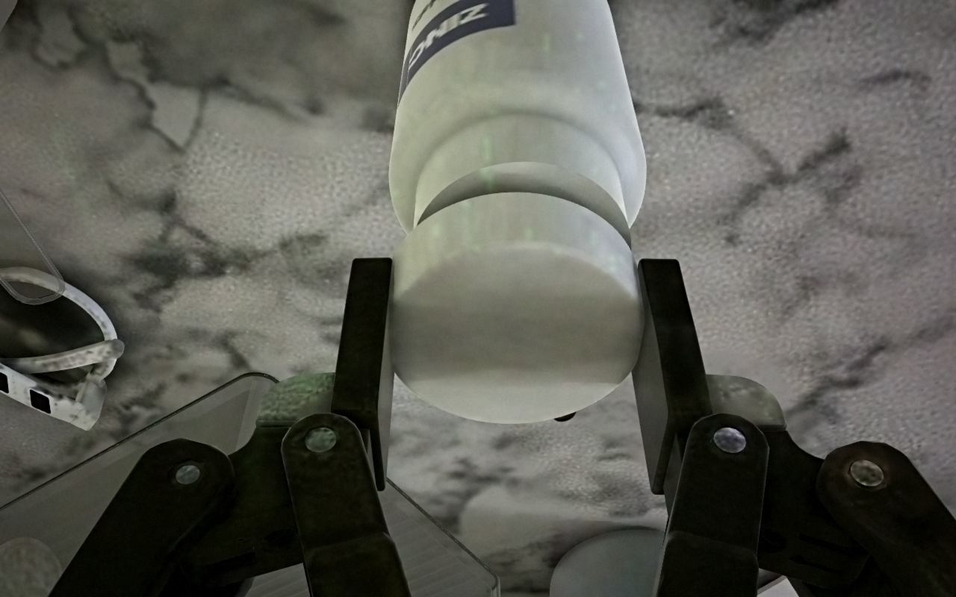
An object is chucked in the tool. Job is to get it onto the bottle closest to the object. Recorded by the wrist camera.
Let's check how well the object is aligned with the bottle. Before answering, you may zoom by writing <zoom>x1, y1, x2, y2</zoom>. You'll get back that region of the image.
<zoom>290, 50, 680, 440</zoom>
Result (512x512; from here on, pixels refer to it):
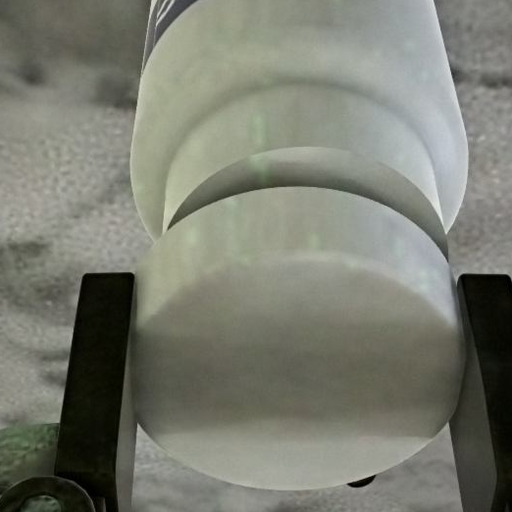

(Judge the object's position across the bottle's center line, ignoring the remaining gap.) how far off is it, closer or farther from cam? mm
farther, 5.8 mm

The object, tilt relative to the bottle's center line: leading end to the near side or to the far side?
near side

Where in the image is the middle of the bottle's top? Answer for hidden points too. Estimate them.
[304, 269]

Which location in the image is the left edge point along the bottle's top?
[160, 277]

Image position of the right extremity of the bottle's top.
[449, 262]

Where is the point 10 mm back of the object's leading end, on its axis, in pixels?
[294, 366]

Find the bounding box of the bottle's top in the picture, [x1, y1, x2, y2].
[160, 147, 449, 376]

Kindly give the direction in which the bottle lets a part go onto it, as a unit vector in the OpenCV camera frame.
[0.00, -0.63, 0.77]

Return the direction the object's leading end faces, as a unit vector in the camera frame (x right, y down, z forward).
[-0.01, -0.69, 0.72]

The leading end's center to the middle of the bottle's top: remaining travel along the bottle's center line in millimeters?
3.0 mm

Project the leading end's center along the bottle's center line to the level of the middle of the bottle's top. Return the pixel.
[291, 302]

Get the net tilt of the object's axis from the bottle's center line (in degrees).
4°
